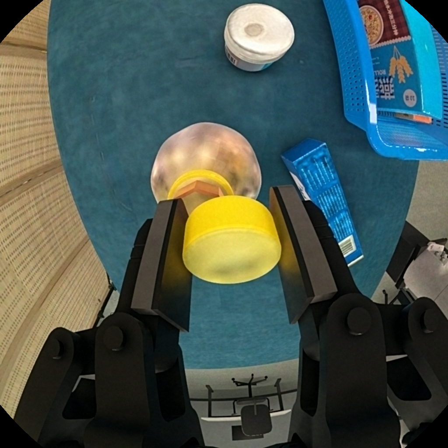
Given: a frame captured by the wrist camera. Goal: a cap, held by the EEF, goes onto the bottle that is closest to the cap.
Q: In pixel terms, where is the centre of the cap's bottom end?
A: (229, 228)
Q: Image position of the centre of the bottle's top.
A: (198, 217)
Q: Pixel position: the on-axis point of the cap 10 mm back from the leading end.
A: (231, 252)
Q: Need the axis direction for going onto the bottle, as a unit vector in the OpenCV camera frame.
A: [-0.03, -0.49, 0.87]
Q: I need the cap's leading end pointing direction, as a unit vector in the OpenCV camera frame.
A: [-0.05, -0.72, 0.69]
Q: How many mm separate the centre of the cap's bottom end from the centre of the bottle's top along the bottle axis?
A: 10.6 mm
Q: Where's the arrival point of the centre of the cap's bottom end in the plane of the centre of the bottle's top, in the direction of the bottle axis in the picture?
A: (228, 214)
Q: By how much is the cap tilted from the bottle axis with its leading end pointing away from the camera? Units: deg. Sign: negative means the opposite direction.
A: -16.5
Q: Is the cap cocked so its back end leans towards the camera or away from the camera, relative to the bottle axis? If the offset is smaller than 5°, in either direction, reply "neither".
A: Away
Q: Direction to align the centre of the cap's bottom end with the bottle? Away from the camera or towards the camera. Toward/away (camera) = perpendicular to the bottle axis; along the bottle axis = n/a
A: Away
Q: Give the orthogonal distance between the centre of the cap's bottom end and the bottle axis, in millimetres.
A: 11.6 mm
